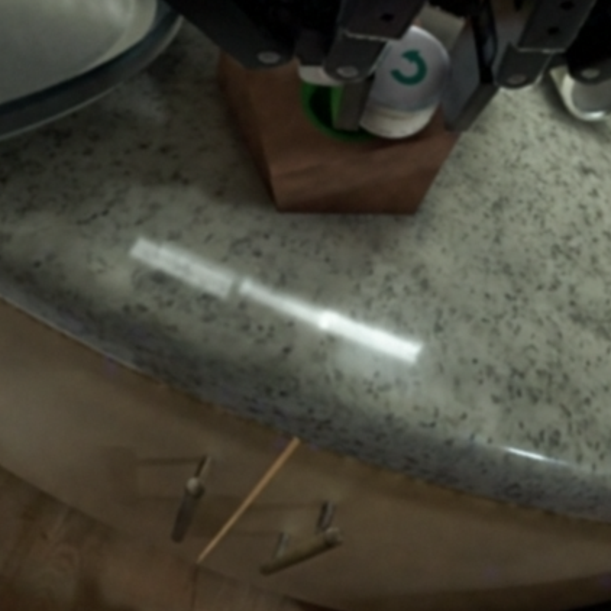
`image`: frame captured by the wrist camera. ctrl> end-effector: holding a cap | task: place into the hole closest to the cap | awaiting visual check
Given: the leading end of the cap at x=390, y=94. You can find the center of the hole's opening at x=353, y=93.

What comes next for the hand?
Swing the cap's rear end 4 deg left and 5 deg away from the camera, pivoting on its leading end. Shift the cap 12.2 mm left and 1.6 mm away from the camera. Then slide it straight in.
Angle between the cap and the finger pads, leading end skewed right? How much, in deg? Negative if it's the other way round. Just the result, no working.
0
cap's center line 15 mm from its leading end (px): x=398, y=76
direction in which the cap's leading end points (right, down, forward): [-0.02, 0.23, 0.97]
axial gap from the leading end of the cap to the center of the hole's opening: 7.3 mm
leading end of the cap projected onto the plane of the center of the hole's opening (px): x=387, y=104
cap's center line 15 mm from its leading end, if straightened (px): x=395, y=72
